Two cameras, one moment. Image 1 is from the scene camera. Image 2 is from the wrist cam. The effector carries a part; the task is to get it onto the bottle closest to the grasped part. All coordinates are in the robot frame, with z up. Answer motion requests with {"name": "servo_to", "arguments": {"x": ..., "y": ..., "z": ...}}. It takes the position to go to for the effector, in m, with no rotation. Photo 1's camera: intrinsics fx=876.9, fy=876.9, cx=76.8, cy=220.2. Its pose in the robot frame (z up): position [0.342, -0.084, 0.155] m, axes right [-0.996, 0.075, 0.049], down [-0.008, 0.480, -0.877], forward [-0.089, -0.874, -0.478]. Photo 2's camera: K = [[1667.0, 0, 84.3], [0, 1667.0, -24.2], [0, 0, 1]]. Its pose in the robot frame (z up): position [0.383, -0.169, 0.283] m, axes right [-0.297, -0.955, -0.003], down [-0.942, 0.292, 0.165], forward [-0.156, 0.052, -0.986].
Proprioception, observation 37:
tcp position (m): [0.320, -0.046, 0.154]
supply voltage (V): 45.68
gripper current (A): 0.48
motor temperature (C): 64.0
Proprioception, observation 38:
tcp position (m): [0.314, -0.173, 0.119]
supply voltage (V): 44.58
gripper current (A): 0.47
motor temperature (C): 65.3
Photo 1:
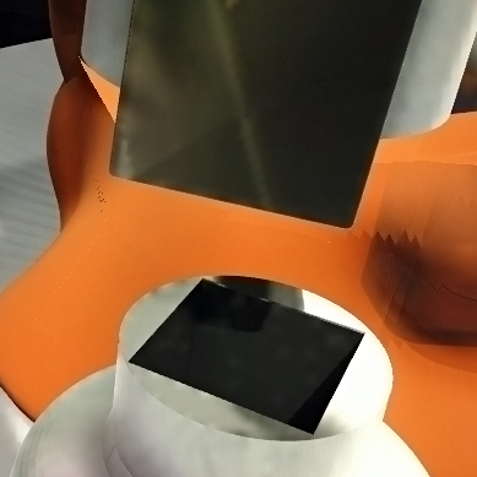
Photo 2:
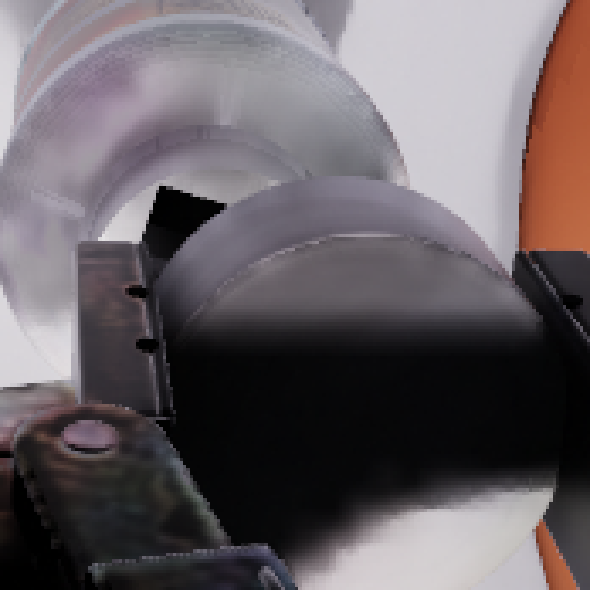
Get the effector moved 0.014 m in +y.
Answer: {"name": "servo_to", "arguments": {"x": 0.314, "y": -0.159, "z": 0.119}}

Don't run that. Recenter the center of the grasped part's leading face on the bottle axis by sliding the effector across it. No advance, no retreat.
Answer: {"name": "servo_to", "arguments": {"x": 0.313, "y": -0.163, "z": 0.119}}
